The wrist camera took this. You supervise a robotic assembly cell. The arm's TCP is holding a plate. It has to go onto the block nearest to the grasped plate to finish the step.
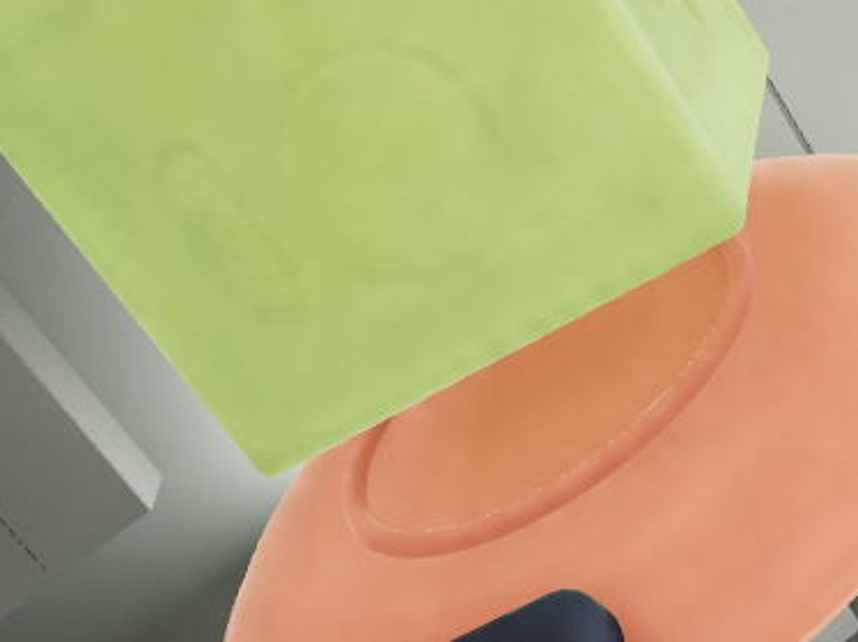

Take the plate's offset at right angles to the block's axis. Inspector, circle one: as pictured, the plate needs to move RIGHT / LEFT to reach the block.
Right

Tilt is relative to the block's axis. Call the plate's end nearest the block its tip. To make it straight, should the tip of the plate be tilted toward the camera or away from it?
The tip should be tilted 7° away from the camera.

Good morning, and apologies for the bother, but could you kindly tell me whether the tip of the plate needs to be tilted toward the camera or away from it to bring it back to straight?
Away

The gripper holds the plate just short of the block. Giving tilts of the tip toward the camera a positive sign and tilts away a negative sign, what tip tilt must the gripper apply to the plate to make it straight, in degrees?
-7°

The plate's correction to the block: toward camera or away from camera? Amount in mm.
Toward camera, 2 mm.
